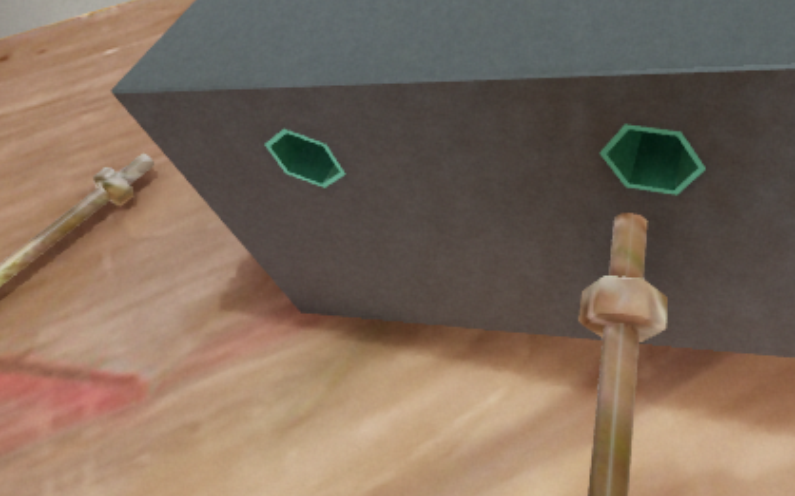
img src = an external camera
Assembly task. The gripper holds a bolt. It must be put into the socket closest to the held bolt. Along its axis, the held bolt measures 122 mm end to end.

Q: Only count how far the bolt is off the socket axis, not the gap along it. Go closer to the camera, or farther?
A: Farther.
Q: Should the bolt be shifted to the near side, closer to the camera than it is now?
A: No
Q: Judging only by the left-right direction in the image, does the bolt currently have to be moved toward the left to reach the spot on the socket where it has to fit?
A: No
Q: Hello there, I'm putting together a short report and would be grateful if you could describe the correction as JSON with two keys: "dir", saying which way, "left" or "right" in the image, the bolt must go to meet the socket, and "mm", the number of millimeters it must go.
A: {"dir": "right", "mm": 1}
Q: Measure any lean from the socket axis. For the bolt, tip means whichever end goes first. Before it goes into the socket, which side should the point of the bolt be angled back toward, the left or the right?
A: It should be angled back toward the right.
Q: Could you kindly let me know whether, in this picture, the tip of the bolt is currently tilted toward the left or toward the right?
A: The tip is tilted toward the left.
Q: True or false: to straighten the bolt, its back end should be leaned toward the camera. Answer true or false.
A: true
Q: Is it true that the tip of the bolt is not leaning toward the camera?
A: No
